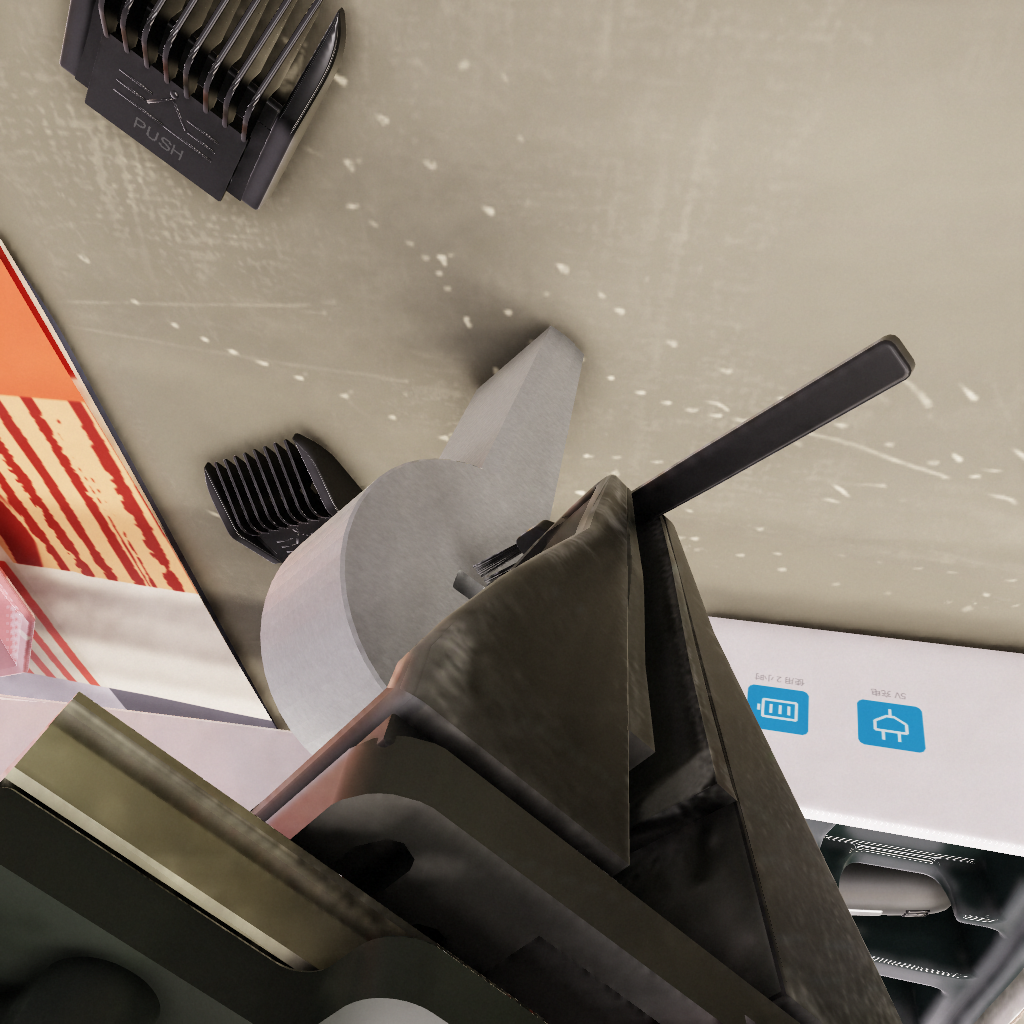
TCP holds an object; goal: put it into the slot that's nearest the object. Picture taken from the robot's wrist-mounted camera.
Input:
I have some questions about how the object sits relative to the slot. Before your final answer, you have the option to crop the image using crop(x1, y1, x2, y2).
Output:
crop(430, 550, 540, 660)
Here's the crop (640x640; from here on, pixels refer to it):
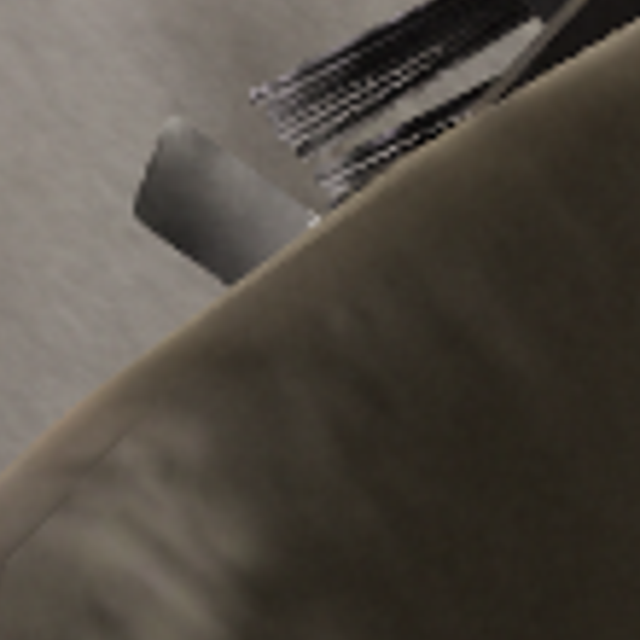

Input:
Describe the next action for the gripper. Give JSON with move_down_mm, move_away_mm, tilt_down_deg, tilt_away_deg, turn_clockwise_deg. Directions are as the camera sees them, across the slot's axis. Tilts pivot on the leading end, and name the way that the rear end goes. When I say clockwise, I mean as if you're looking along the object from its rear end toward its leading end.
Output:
{"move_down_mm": -0.2, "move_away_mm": -0.2, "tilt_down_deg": 0, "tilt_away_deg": 0, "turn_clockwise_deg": -24}

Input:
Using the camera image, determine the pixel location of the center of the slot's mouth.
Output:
(306, 274)

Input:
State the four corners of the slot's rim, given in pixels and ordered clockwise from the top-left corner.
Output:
(168, 109), (476, 328), (443, 437), (128, 218)

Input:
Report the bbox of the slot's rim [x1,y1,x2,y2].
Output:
[128, 109, 476, 437]

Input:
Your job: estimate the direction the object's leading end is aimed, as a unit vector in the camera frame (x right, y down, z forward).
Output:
[-0.61, 0.41, 0.67]

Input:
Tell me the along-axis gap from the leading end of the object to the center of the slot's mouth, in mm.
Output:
3 mm

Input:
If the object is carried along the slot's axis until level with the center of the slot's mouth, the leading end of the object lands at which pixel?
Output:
(314, 276)
